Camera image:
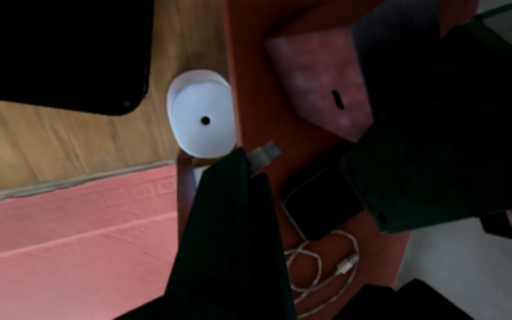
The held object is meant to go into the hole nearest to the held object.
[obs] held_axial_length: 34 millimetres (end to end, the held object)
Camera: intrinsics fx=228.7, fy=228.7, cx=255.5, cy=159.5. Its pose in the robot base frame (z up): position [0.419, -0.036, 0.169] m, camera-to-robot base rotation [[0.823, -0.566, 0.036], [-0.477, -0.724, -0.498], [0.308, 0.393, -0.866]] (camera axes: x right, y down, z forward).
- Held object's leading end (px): [277, 146]
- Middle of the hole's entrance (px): [337, 99]
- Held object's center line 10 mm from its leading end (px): [260, 157]
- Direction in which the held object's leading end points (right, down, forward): [0.80, -0.56, -0.19]
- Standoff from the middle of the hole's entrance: 40 mm
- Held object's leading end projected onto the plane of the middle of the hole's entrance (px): [343, 100]
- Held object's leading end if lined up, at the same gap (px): [273, 143]
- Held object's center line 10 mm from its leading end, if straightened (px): [260, 157]
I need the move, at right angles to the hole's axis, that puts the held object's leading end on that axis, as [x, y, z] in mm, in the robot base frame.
[0.0, -0.7, -4.8]
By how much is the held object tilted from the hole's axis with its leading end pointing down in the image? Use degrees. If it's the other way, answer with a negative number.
-1
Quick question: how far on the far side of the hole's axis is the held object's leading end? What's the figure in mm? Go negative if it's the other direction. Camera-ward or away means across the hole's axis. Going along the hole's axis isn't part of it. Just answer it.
-5
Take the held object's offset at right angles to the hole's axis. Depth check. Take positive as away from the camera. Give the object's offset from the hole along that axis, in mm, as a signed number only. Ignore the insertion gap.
-5
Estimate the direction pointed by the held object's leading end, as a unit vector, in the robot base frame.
[0.97, 0.12, 0.19]
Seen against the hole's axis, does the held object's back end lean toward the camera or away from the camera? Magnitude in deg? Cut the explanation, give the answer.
Away, 13 deg
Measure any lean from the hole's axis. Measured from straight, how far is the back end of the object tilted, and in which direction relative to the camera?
13°, away from the camera
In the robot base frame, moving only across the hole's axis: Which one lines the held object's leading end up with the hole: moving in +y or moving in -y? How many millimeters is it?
-y, 1 mm
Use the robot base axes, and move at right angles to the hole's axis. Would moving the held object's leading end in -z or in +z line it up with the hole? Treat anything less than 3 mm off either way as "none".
-z
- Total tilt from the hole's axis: 13 deg
